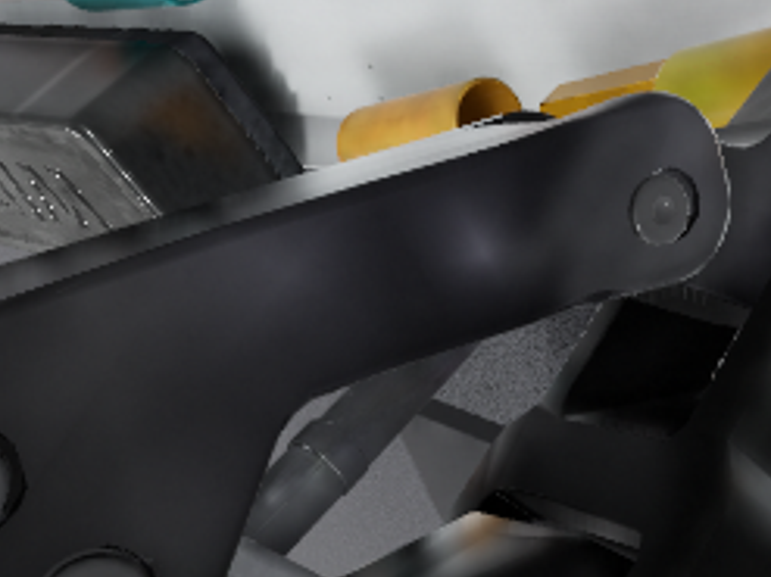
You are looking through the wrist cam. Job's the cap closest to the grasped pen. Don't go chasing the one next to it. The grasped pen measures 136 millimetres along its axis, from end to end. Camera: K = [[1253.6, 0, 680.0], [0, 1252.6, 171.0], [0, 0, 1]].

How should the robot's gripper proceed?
Swing the grasped pen's back end 13° away from the viewer, pivoting on its leading end. Move the grasped pen 2.7 mm toward the top of the picture and 2.1 mm toward the viewer. Then slide it straight in.
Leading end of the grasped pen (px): (572, 123)
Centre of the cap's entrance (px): (491, 122)
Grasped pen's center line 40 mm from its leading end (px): (712, 98)
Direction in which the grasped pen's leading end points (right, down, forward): [-0.56, 0.06, 0.82]
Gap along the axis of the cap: 18.3 mm
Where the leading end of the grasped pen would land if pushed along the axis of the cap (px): (502, 135)
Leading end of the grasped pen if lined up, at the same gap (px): (560, 109)
